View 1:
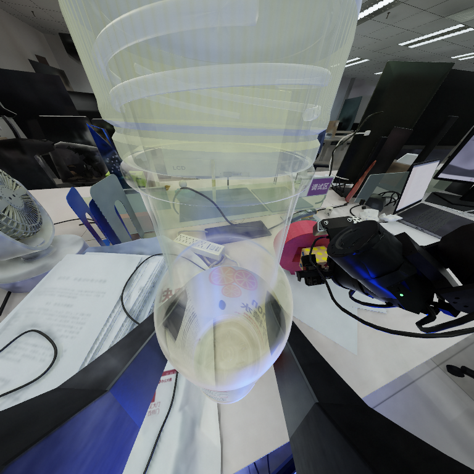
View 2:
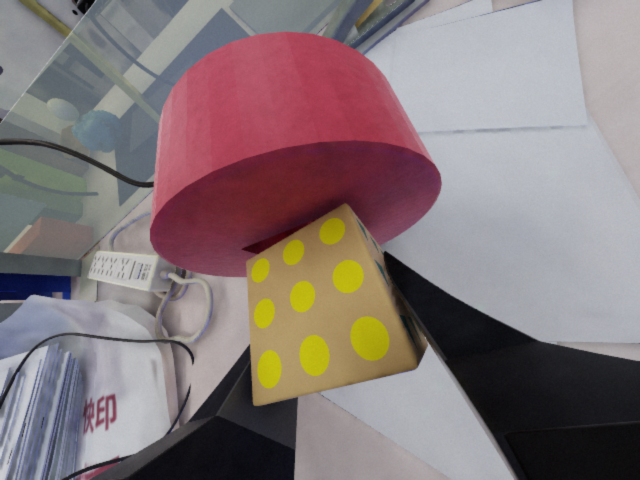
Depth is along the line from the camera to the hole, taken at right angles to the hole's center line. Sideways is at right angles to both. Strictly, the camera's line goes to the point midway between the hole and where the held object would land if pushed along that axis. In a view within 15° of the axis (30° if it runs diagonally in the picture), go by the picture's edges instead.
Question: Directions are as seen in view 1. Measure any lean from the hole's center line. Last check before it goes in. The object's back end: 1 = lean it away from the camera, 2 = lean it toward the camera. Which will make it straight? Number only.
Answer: 1
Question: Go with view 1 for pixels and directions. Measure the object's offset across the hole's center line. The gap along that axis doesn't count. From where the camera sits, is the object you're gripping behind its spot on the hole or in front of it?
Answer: In front
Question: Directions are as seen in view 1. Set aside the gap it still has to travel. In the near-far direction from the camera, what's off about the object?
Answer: It's too near the camera.
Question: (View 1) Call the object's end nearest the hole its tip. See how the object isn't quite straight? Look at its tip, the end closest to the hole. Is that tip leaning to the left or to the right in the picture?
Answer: Left
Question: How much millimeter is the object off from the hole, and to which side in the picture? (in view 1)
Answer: 11 mm to the right
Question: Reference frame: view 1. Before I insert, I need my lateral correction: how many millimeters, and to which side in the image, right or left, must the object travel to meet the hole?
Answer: 11 mm, left
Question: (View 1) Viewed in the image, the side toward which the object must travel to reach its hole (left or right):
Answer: Left
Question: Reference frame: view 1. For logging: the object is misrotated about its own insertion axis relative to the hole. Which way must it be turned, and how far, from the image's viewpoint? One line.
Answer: clockwise 6.6 degrees
